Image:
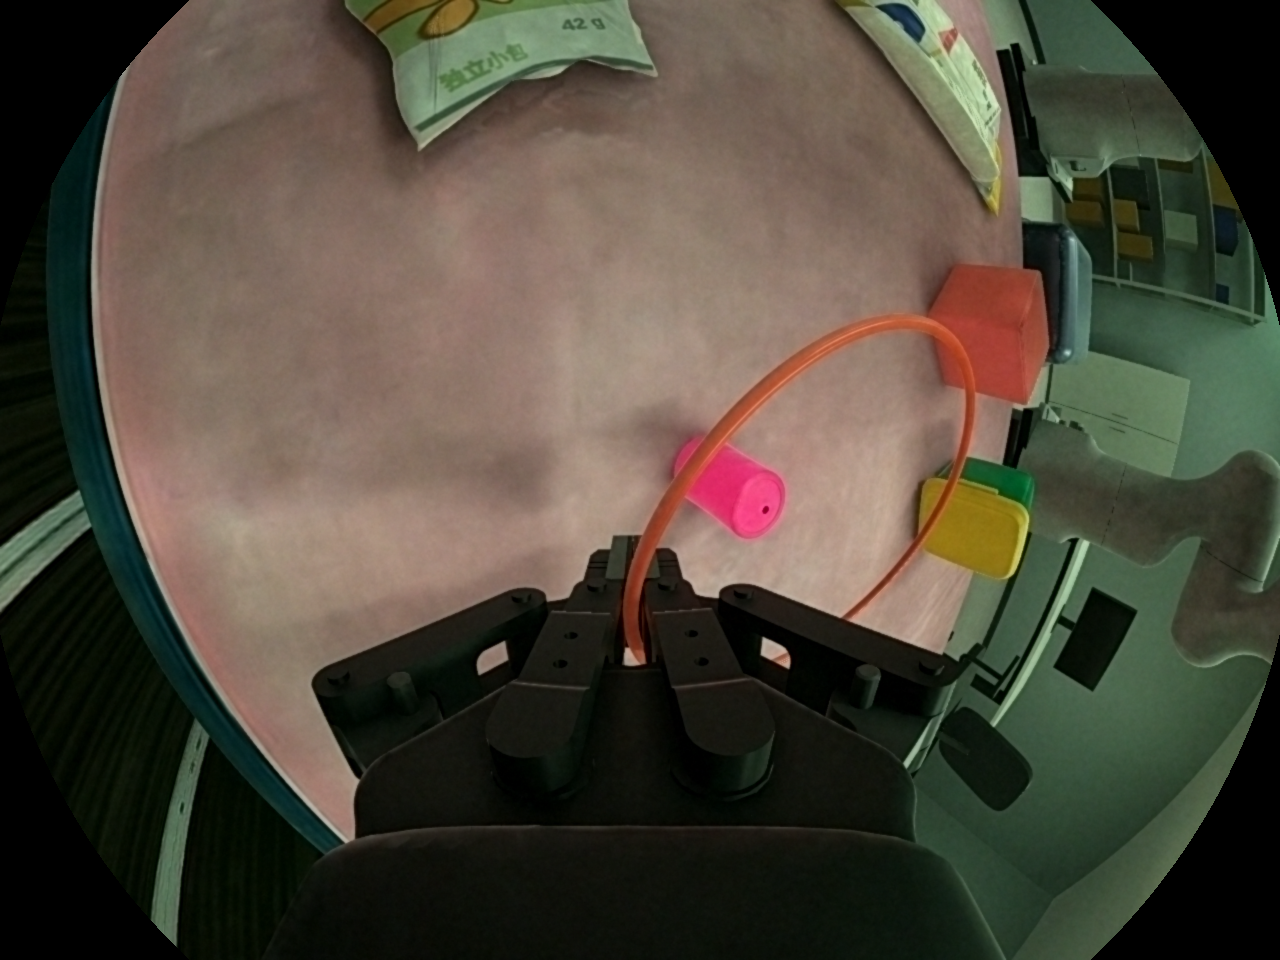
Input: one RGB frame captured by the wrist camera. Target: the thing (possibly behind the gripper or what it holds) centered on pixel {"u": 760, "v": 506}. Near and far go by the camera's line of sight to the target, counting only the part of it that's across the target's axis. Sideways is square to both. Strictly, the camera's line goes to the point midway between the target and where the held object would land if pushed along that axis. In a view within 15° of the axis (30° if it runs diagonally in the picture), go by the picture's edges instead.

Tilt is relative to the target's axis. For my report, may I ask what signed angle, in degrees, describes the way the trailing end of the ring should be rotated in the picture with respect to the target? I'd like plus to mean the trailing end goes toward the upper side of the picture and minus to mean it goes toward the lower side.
+14°
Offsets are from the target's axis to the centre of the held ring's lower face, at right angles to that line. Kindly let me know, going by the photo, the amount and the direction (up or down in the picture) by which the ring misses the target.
Up, 3.7 mm
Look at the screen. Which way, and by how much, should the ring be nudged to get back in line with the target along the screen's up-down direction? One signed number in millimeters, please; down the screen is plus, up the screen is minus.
+3.7 mm
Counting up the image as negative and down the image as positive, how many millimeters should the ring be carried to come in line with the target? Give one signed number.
+3.7 mm
